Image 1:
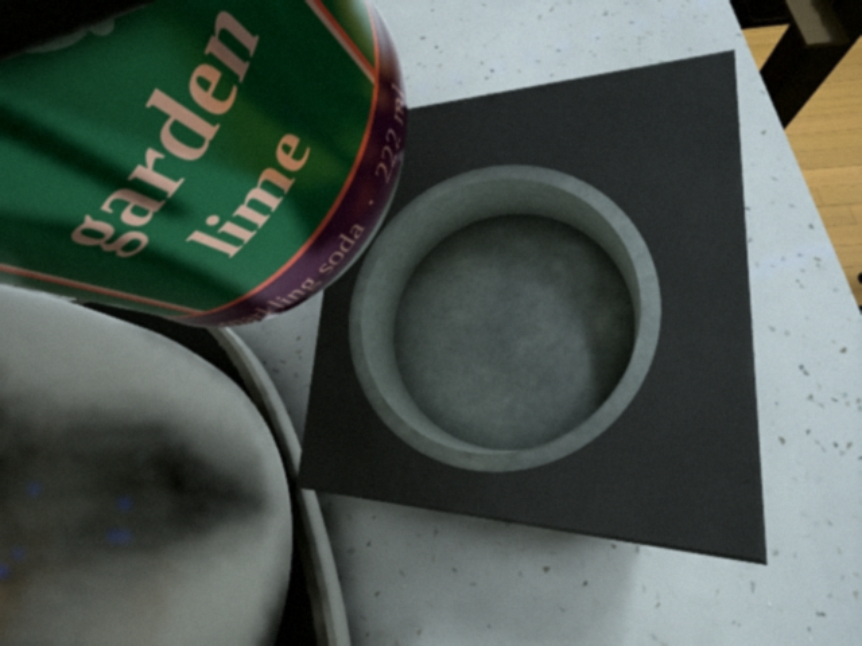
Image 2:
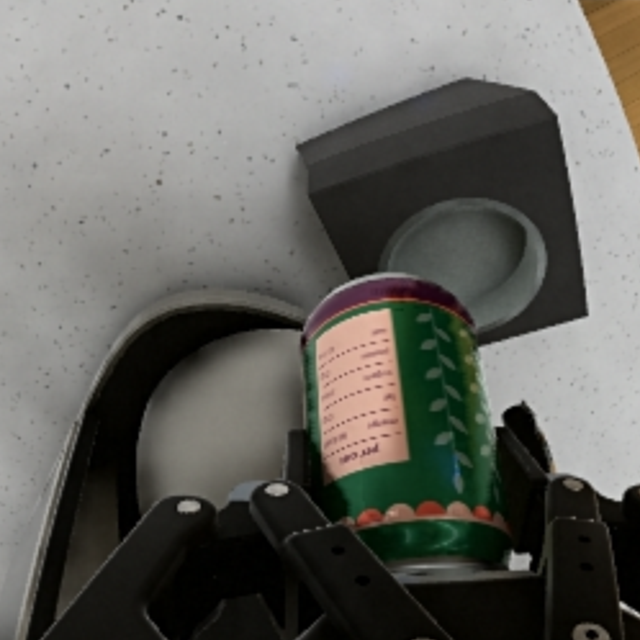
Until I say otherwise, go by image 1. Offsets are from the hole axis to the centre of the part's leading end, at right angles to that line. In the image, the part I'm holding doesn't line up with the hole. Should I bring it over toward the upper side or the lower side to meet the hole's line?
lower
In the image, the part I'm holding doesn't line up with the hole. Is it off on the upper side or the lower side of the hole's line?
upper
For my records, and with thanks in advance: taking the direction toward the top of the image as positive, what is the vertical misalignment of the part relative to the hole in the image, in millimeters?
+18.4 mm
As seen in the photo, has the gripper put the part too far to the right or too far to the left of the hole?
It has put it too far to the left.
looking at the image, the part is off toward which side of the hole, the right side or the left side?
the left side
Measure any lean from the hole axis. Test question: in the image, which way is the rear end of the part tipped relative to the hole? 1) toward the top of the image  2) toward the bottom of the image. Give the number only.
2
